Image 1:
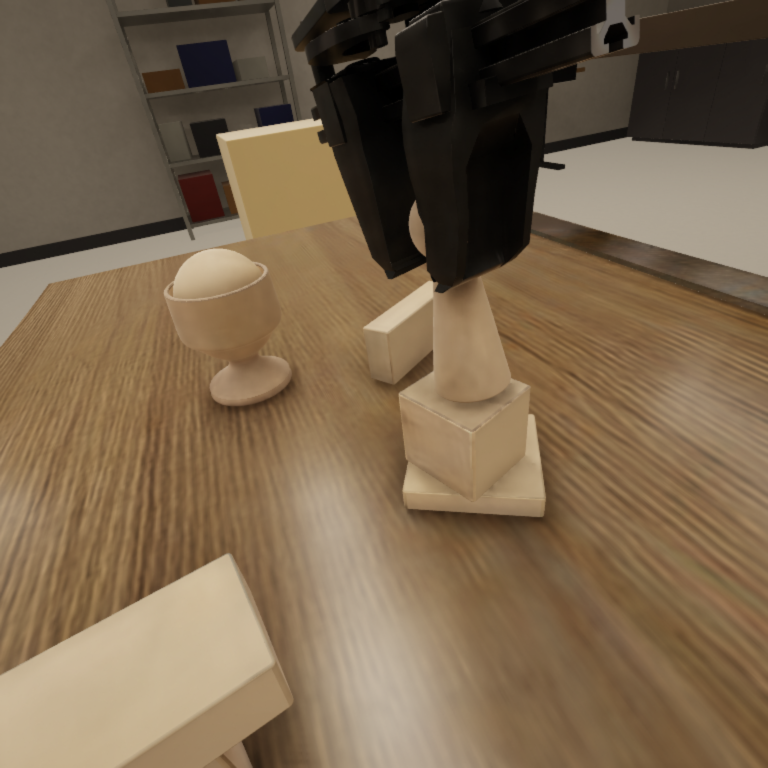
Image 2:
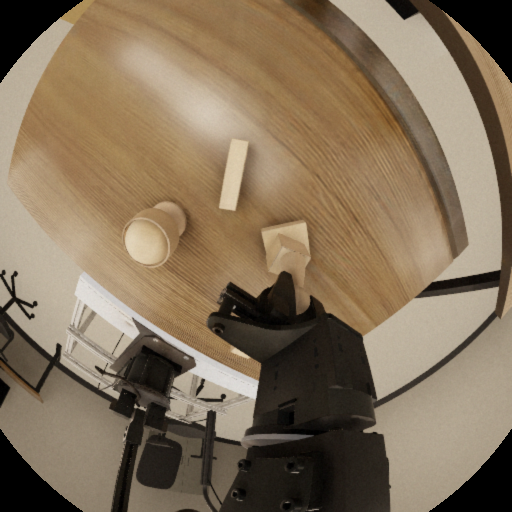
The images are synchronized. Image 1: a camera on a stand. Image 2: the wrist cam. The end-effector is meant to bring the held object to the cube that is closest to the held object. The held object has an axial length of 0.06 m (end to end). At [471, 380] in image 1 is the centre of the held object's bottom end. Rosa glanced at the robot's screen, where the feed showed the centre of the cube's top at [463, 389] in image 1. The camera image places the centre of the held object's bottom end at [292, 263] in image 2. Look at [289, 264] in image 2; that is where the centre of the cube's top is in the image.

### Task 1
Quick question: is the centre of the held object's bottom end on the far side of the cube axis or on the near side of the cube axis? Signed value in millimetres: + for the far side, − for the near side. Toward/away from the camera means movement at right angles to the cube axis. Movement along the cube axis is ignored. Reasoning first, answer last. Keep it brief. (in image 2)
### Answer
Image 2: leading end at [292, 263], cube at [289, 264]
Image 1: leading end at [471, 380], cube at [463, 389]
Let g be the gap along the axis, d the offset away from image 2's camera, and s the offset to the right in image 2
s ≈ 2.9 mm
In image 2 it looks -0.8 mm out along the axis: 0.54 g + 0.84 d - 0.01 s = -0.8
In image 1 it looks 2.6 mm out along the axis: 0.82 g - 0.58 d + 0.03 s = 2.6
Solving: g = 1.7 mm, d = -2.0 mm
Final answer: -2.0
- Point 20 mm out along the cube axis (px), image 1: [461, 333]
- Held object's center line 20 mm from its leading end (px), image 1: [463, 325]
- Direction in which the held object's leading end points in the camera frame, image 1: [0.23, 0.82, 0.52]
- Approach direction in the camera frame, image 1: [0.12, 0.82, 0.55]
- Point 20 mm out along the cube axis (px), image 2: [293, 277]
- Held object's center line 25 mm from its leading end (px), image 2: [294, 279]
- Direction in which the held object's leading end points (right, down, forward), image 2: [0.09, -0.50, 0.86]
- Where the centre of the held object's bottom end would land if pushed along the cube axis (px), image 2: [292, 262]
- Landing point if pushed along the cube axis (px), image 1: [471, 385]
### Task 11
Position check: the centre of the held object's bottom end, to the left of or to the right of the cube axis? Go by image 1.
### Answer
Right
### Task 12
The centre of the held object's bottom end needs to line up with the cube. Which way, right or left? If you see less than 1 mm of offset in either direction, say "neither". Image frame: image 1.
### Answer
Left
